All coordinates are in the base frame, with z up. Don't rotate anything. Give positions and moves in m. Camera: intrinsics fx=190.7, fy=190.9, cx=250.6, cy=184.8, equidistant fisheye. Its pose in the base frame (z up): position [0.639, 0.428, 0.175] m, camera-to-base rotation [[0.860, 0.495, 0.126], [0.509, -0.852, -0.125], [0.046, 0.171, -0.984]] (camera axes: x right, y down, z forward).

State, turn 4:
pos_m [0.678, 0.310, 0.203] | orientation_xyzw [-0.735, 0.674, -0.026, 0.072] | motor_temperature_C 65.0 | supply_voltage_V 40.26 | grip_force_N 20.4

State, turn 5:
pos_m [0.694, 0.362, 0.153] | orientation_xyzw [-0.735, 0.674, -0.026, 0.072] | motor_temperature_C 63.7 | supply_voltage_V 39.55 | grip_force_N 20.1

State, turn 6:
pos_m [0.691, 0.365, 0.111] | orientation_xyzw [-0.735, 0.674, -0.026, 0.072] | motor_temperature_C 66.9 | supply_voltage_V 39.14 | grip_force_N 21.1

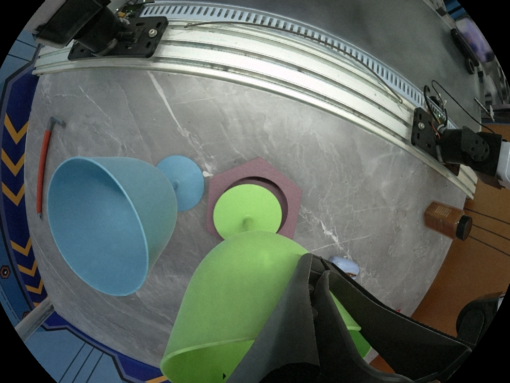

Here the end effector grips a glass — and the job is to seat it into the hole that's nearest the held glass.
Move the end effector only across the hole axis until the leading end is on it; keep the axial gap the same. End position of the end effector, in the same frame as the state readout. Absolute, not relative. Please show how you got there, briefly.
Now at [0.691, 0.365, 0.111]
Move by [0.003, 0.008, 0.000]
x: 0.691 + 0.003 = 0.694
y: 0.365 + 0.008 = 0.373
z: 0.111 + 0.000 = 0.111
So: [0.694, 0.373, 0.111]
